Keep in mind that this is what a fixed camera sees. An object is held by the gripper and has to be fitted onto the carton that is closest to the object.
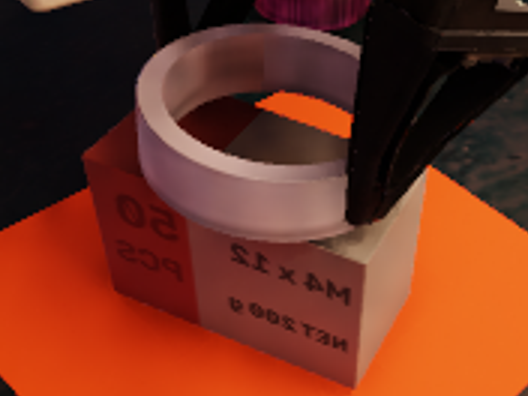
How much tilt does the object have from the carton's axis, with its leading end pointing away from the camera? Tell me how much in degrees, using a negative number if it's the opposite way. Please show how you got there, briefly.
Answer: Leading end at [277, 152]
20 mm back along its center line: [280, 104]
If it were straight, that would be at [276, 105]
The difference has a component of 1.8 px further from the camera
At about 1.94 px/mm, that's 1.8 / 1.94 = 0.9 mm
Its upper end leans asin(0.9 / 20) = 3° that way, so its leading end points nearer to the camera
Answer: -3
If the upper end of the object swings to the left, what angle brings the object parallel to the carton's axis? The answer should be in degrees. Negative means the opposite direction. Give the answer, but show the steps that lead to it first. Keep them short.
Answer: Leading end at [277, 152]
20 mm back along its center line: [280, 104]
If it were straight, that would be at [276, 105]
The difference has a component of 4.4 px to the right
At about 3.19 px/mm, that's 4.4 / 3.19 = 1.4 mm
Its upper end leans asin(1.4 / 20) = 4° that way, so its leading end points to the left
Answer: 4
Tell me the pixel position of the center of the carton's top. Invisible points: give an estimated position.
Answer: [260, 160]
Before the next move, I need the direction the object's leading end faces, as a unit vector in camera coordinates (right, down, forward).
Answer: [-0.19, 0.73, 0.65]
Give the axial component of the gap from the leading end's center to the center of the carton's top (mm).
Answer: 5.8
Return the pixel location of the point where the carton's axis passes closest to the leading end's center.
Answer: [259, 147]
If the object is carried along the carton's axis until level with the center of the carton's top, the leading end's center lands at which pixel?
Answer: [277, 165]
